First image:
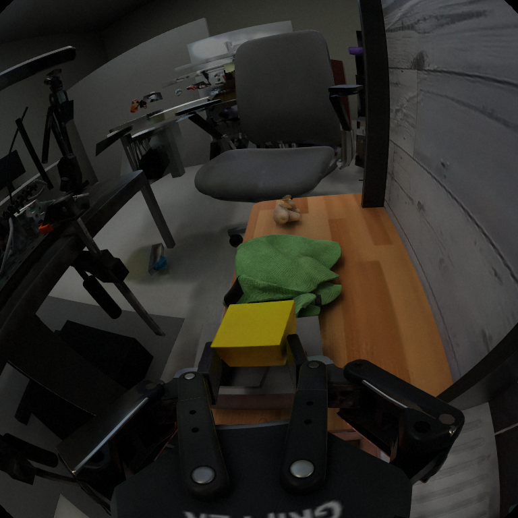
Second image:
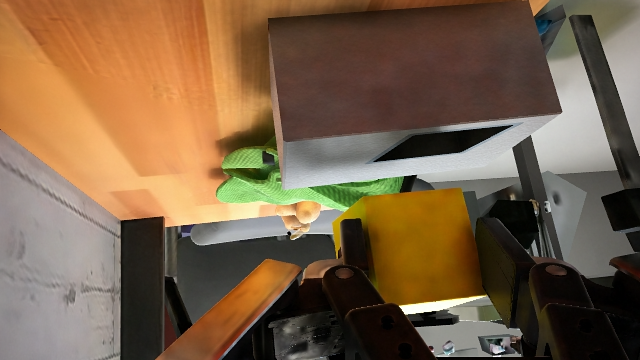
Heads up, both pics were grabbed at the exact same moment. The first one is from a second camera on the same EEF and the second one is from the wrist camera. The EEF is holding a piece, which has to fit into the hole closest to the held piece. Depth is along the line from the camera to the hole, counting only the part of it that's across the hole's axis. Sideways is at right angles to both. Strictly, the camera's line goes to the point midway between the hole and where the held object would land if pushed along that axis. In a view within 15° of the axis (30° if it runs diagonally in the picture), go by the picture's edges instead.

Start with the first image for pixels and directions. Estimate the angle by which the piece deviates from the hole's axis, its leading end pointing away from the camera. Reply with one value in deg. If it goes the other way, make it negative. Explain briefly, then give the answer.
If it were straight, the piece would be seen about 30° from end-on
It's seen about 21° from end-on
Its rear end leans 30 - 21 = 9° closer to the camera, so its leading end points farther from the camera
=> +9
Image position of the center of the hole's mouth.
(240, 369)
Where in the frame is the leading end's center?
(263, 347)
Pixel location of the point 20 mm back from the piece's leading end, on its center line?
(258, 337)
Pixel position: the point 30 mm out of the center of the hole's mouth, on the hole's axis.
(229, 352)
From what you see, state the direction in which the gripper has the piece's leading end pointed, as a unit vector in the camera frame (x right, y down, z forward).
[0.17, 0.63, 0.75]
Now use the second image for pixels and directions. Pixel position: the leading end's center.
(393, 205)
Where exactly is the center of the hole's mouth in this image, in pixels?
(439, 144)
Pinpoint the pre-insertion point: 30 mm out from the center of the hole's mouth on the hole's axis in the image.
(455, 216)
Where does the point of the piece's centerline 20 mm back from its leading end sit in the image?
(403, 253)
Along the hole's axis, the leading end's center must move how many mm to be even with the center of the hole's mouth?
21.4 mm
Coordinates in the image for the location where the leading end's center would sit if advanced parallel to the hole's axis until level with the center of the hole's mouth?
(383, 155)
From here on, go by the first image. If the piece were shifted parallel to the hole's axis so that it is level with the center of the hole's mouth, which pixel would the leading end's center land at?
(268, 360)
